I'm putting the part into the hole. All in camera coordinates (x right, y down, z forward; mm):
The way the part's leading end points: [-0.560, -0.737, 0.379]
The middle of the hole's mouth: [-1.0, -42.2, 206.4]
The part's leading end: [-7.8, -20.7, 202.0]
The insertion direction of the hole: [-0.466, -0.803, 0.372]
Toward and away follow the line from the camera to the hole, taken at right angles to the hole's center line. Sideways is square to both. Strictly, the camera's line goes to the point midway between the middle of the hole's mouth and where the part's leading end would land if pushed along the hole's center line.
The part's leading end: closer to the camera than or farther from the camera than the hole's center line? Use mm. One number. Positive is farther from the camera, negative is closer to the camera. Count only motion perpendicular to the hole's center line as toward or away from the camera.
+0.5
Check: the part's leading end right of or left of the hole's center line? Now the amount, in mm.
Left, 16.7 mm
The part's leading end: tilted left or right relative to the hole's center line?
Left
